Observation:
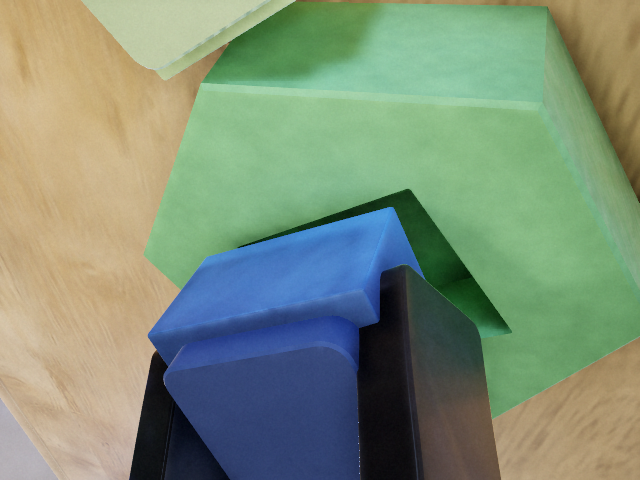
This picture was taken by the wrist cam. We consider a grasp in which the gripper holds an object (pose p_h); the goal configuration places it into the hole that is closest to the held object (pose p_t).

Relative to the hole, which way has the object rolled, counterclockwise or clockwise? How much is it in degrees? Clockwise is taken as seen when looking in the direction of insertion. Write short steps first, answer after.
Across its leading end, its midline runs from [251, 333] to [434, 297]
Matched to the hole, that would run from [257, 342] to [428, 287]
So it's rolled about 7° clockwise
=> Clockwise, 7 deg
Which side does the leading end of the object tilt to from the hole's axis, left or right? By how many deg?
Right, 3 deg
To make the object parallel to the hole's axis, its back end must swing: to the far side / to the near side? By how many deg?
Far side, 13 deg
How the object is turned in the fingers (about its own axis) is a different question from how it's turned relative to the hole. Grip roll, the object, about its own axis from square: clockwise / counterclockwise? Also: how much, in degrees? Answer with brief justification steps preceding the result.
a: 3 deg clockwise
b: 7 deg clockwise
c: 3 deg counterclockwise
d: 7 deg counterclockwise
Across its leading end, its midline runs from [251, 333] to [434, 297]
Square in the fingers, that would run from [257, 342] to [428, 287]
So it's rolled about 7° clockwise
=> b
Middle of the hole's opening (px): [372, 289]
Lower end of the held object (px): [336, 317]
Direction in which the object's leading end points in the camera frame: [0.27, -0.52, 0.81]
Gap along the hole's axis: 7.0 mm
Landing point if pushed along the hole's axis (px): [346, 283]
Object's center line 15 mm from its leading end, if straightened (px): [309, 401]
